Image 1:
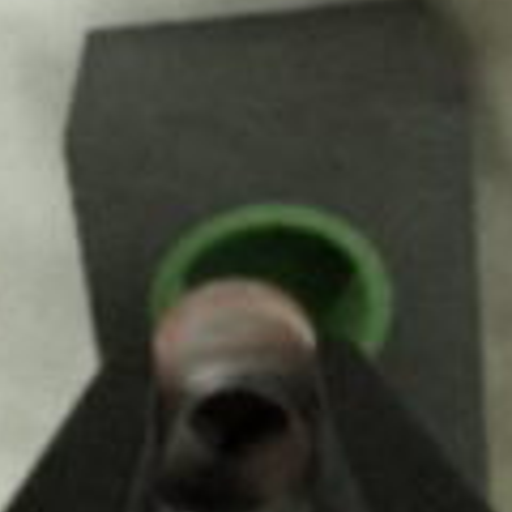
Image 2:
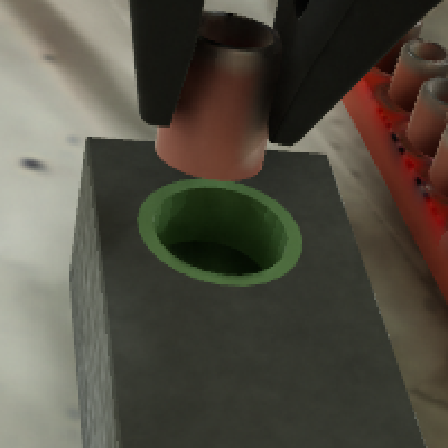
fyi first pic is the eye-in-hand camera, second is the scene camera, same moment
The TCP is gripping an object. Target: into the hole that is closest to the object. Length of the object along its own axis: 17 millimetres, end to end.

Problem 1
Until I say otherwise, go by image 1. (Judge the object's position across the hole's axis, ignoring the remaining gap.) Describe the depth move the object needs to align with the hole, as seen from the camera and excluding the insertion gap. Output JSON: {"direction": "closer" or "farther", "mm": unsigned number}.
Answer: {"direction": "farther", "mm": 2}
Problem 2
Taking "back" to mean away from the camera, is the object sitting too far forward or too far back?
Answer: too far forward
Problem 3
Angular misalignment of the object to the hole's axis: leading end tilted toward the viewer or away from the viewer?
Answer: away
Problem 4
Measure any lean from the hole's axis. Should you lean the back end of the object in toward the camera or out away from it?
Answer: away
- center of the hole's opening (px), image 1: [270, 308]
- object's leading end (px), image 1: [235, 353]
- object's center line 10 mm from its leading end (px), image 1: [238, 407]
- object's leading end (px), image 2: [208, 154]
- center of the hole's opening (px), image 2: [221, 229]
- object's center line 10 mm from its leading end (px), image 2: [223, 82]
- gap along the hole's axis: 0.010 m
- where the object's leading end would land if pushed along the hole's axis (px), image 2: [195, 216]
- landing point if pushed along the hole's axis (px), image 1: [233, 288]
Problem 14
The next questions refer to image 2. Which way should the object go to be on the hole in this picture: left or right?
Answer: right
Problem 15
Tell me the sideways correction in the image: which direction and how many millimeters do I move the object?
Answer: Right, 4 mm
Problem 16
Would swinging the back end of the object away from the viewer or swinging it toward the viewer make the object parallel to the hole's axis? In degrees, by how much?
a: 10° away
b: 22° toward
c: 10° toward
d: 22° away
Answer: c
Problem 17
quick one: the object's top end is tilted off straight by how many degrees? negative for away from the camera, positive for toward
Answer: -10°
